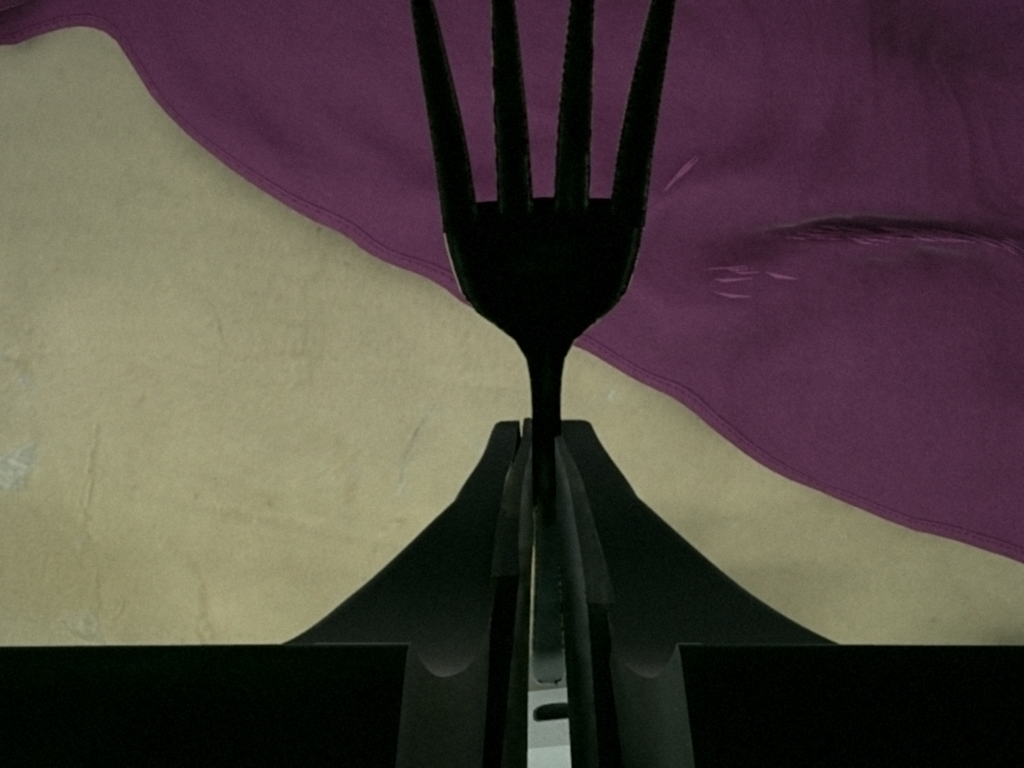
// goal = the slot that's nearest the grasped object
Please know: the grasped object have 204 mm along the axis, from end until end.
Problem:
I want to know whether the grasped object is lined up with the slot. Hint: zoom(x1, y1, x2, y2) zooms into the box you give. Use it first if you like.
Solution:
zoom(470, 598, 640, 768)
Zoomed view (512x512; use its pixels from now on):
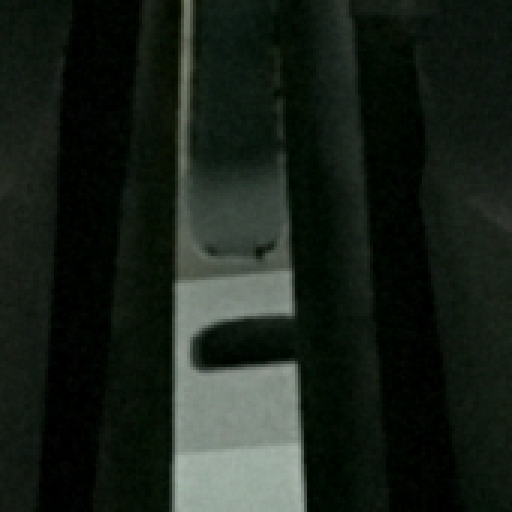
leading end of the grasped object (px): (236, 255)
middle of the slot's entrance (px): (251, 342)
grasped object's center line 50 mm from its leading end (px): (236, 47)
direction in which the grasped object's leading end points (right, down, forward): [0.03, 0.56, 0.83]
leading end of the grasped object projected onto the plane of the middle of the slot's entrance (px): (282, 302)
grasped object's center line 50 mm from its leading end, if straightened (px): (33, 47)
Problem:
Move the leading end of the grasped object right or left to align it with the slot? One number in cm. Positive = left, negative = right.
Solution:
0.3
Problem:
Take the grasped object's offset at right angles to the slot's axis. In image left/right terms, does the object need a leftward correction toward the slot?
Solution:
Yes
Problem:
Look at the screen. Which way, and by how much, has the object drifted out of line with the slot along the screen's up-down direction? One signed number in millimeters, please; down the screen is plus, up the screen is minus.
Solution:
-3 mm
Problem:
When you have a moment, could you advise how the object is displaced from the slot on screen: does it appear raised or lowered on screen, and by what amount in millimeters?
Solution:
Raised, 3 mm
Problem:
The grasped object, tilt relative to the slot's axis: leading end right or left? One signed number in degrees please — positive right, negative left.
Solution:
-17
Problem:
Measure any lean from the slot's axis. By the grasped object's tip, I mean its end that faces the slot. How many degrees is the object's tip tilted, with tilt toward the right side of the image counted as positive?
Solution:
-17°
